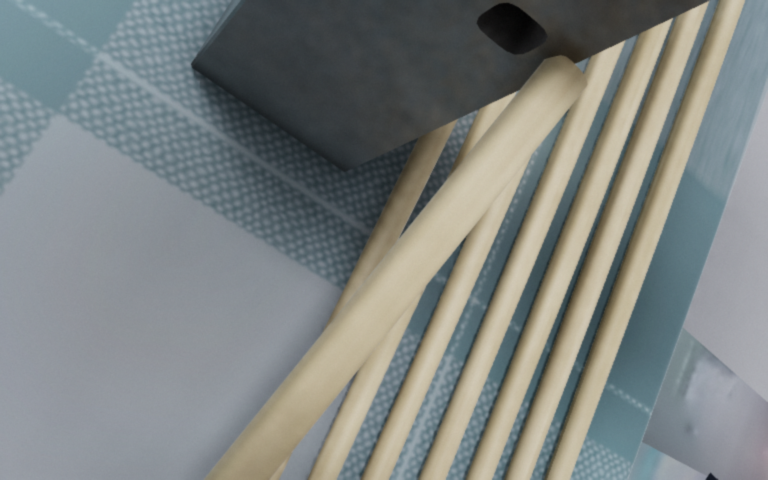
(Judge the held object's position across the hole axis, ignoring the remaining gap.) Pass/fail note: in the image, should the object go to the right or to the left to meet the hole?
To the left

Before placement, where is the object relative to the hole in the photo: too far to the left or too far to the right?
It's too far to the right.

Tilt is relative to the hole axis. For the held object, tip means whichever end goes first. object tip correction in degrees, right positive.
-14

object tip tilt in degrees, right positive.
14

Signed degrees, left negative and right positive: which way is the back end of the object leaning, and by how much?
-14°

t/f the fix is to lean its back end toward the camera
true

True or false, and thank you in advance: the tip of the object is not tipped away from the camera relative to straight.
True

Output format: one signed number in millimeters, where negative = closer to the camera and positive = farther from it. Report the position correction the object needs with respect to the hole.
-1.7

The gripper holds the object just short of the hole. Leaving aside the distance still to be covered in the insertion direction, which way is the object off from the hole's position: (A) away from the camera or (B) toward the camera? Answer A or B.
A

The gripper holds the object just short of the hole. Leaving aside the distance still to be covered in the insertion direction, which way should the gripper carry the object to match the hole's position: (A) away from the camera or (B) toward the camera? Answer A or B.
B
